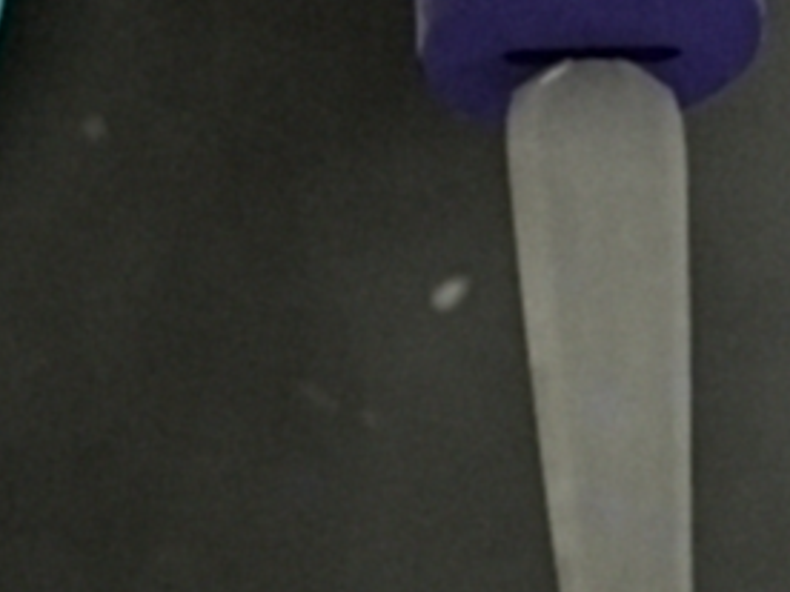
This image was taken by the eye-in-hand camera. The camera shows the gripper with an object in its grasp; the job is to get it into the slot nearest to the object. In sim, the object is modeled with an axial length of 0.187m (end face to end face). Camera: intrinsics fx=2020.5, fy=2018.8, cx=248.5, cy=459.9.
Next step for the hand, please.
Move the object 0.6 mm away from the camera. Then guide it straight in.
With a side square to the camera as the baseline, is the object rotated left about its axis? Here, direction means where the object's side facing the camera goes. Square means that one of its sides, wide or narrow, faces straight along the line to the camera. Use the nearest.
No
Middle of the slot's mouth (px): (590, 55)
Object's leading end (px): (591, 63)
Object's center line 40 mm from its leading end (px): (617, 479)
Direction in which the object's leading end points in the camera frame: [0.00, -0.95, 0.31]
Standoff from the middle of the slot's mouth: 1.1 mm
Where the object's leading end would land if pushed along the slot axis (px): (590, 52)
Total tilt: 1.0°
